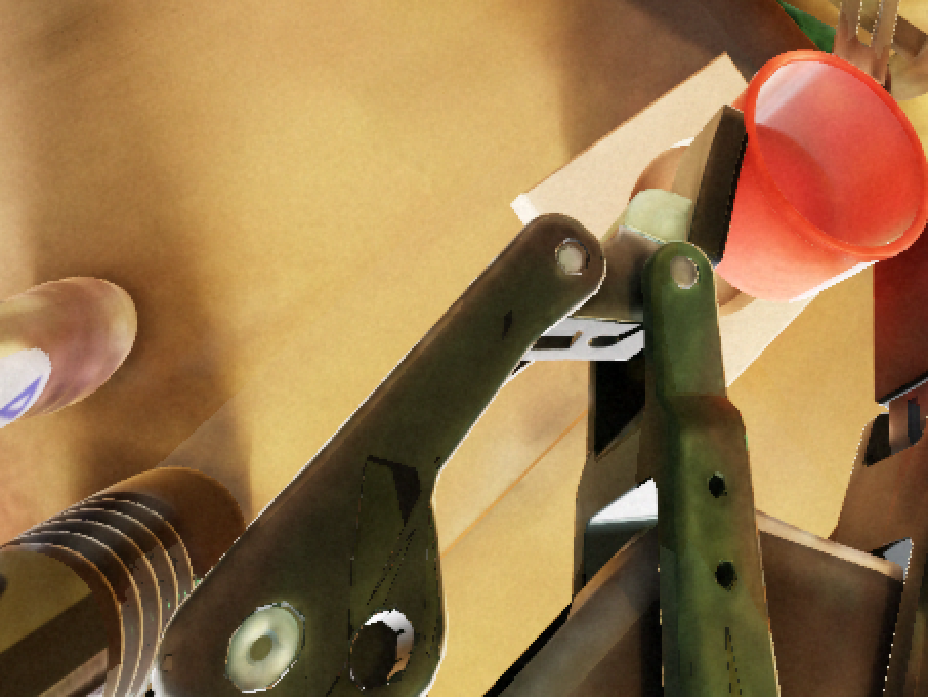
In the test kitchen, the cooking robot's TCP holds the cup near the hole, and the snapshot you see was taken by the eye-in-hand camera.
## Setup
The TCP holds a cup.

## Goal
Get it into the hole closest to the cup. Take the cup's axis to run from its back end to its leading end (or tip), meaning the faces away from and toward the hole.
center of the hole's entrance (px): (710, 223)
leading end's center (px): (765, 205)
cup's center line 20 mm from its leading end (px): (807, 172)
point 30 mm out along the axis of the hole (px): (748, 217)
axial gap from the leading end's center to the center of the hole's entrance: 30 mm
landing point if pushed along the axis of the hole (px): (726, 212)
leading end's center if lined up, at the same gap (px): (748, 217)
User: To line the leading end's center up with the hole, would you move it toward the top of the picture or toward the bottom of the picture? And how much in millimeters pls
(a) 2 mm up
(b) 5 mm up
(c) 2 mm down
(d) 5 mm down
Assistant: c
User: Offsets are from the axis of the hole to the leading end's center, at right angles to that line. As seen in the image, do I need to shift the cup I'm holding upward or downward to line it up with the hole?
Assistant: downward
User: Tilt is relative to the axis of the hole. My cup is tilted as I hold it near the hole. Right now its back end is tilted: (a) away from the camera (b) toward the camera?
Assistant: a
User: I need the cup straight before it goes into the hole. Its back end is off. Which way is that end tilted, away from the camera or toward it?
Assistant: Away from the camera.
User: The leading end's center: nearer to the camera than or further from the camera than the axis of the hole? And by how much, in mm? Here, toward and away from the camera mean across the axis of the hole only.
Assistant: 6 mm further
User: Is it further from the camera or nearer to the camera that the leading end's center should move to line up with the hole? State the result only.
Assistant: nearer
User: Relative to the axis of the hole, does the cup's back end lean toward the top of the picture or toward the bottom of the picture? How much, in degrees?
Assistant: 17 deg up
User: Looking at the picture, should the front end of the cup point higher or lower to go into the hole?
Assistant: higher
